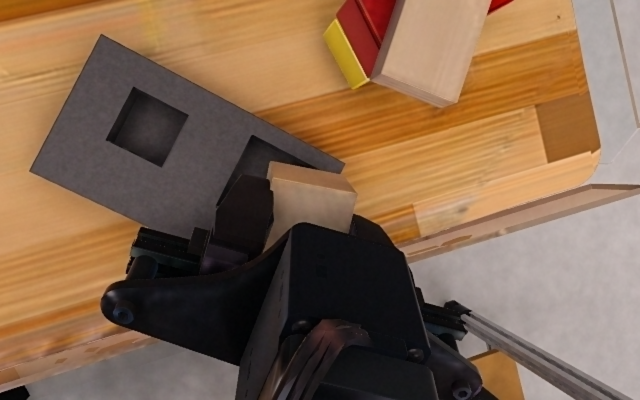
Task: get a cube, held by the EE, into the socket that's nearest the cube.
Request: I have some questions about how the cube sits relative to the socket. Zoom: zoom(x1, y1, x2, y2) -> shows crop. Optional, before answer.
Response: zoom(180, 60, 470, 350)
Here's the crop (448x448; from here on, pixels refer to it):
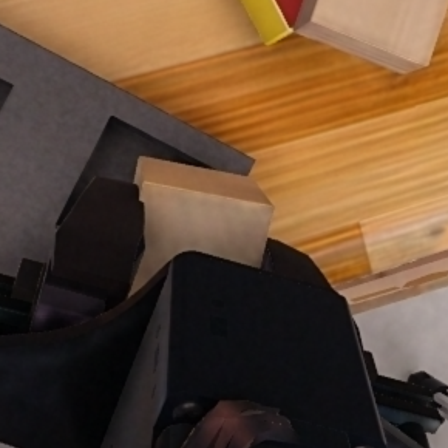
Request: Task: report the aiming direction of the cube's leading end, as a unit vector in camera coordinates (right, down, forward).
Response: [-0.12, -0.26, 0.96]
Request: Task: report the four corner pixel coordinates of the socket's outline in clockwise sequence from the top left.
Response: x=111, y=114, x=221, y=172, x=166, y=282, x=53, y=227
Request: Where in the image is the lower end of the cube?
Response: x=184, y=222
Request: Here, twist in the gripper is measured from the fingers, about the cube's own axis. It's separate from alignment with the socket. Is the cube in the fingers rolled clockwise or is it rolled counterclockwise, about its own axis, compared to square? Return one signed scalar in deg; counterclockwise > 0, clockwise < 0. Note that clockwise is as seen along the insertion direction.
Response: 6
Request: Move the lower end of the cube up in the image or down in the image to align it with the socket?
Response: Up
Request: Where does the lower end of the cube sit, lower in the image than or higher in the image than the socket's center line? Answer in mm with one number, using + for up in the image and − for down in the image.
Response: -5.6
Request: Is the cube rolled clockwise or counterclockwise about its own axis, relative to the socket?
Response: Counterclockwise
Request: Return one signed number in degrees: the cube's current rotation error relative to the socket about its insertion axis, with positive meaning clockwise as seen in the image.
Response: -16
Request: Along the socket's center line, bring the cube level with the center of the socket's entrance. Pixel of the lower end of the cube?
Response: x=180, y=220
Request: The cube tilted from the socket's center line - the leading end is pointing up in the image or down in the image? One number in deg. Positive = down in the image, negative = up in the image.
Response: -12
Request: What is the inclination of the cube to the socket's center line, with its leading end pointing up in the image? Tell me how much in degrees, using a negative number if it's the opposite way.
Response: 12
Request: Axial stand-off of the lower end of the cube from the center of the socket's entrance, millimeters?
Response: Can't tell exactly when looking along the axis: probably 0 to 19 mm. A side view would settle it.
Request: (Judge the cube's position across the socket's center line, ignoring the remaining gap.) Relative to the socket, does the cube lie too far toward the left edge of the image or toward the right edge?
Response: It lies too far toward the right edge.
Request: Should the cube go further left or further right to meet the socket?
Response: left
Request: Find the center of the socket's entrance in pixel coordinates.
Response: x=138, y=199
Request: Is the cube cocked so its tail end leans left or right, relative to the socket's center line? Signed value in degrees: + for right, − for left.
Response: -4
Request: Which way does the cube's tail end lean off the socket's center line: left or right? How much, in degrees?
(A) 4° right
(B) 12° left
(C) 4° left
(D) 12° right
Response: C
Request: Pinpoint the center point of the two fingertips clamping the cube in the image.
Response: x=190, y=247
